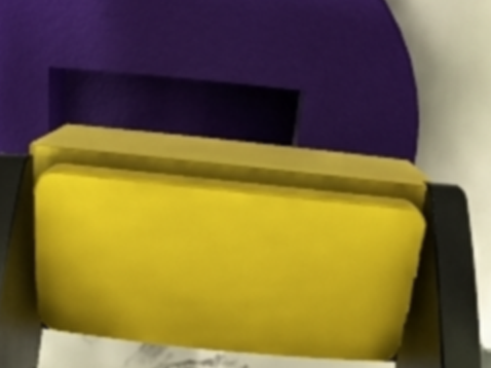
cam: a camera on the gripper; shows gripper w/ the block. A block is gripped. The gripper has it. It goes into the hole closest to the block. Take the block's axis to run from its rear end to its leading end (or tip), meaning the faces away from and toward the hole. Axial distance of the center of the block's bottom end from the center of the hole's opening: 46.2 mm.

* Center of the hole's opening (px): (169, 141)
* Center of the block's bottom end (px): (228, 224)
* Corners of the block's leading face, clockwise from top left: (66, 123), (408, 160), (379, 312), (64, 282)
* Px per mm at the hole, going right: 3.8
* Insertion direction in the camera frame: [-0.05, -0.40, 0.91]
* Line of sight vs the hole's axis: 21.3°
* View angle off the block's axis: 18.8°
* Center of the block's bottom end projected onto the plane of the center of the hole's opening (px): (237, 141)
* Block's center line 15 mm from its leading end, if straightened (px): (224, 266)

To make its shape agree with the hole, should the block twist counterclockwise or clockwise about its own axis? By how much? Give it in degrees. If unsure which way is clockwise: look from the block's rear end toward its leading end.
0.1° counterclockwise

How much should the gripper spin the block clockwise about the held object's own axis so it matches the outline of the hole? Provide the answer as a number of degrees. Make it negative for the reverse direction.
-0.1

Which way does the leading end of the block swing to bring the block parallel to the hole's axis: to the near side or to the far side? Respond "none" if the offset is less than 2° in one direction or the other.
Near side
